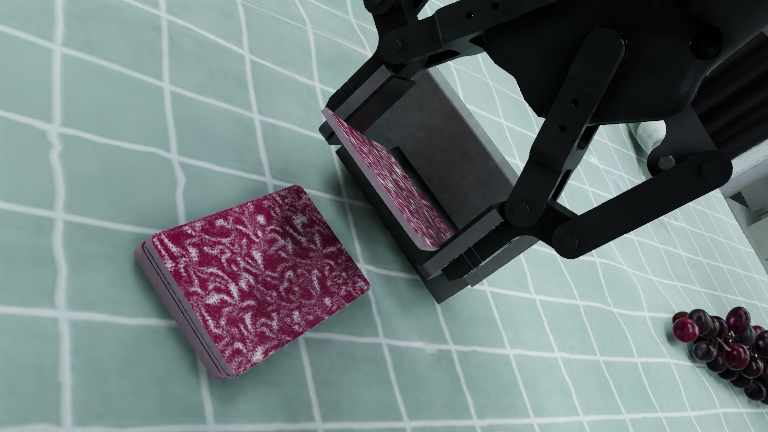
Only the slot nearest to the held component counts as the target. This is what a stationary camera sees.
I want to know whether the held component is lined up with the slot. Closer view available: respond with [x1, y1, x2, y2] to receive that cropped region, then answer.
[270, 80, 520, 330]
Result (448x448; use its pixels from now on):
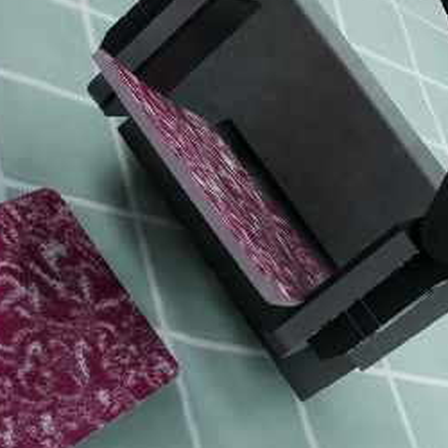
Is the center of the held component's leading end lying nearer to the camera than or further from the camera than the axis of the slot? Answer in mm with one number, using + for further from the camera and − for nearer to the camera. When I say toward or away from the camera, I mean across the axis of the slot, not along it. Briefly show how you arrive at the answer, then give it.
Leading end at [271, 209], slot at [288, 214]
Gap along the axis ≈ 12.2 mm
Pushed straight in, it lands at [284, 205]
Its miss has a component of 1.2 px further from the camera
Scale that way ≈ 3.75 px/mm
Offset = 1.2 / 3.75 = 0.3 mm
Answer: +0.3
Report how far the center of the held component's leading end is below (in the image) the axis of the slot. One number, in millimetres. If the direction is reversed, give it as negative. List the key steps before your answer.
Leading end at [271, 209], slot at [288, 214]
Gap along the axis ≈ 12.2 mm
Pushed straight in, it lands at [284, 205]
Its miss has a component of 9.3 px toward the top of the picture
Scale that way ≈ 3.89 px/mm
Offset = 9.3 / 3.89 = 2.4 mm
Answer: -2.4
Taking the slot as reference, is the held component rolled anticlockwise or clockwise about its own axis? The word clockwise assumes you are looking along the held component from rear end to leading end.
Anticlockwise
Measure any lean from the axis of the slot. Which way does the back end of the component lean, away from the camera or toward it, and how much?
Toward the camera, 8 degrees.
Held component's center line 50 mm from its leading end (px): [226, 190]
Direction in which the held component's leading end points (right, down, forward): [0.24, 0.05, 0.97]
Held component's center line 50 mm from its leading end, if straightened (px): [206, 230]
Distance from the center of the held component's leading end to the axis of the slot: 2.4 mm
